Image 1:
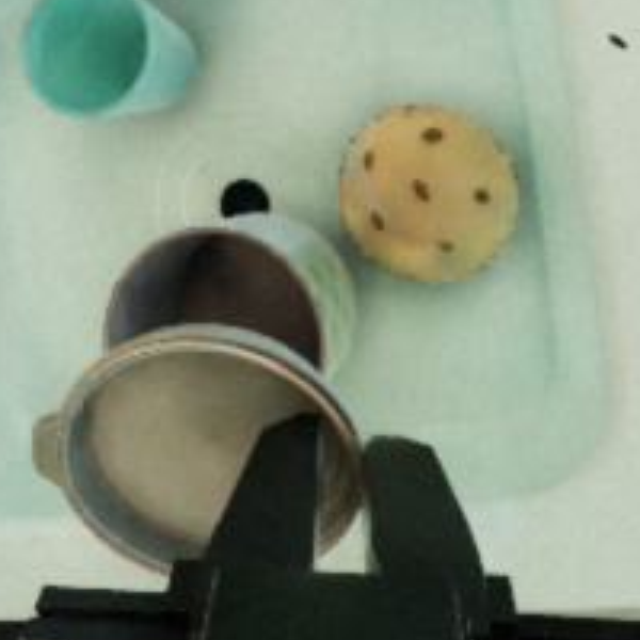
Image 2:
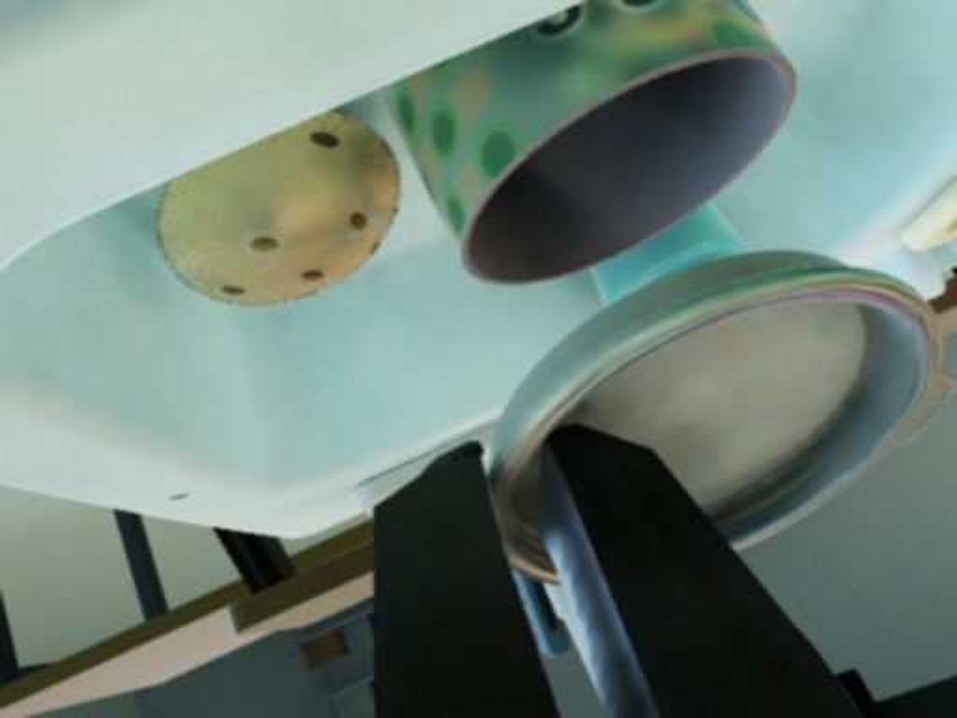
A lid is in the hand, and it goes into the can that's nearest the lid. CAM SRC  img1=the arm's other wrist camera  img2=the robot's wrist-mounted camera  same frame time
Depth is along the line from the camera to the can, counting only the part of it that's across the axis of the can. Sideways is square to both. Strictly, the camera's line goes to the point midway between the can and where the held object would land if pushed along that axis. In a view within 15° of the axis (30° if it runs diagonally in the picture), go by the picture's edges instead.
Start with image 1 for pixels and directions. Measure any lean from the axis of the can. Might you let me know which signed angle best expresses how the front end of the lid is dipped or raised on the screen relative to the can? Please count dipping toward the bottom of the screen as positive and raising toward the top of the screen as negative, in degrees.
-23°

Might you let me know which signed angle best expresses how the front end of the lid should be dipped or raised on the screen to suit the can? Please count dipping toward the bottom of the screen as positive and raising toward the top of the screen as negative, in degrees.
+23°

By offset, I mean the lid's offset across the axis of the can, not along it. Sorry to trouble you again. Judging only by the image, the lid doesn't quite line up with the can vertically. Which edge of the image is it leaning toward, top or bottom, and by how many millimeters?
Bottom, 10 mm

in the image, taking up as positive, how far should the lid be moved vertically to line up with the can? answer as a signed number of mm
+10 mm

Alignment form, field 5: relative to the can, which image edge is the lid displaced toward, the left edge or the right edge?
Right edge

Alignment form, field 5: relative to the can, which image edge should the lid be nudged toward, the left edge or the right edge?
Left edge

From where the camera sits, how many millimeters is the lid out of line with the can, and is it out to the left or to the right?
14 mm, to the right

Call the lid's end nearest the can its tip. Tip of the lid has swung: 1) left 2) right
1

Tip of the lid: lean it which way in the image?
Right

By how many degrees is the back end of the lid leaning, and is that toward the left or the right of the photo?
7°, toward the right.
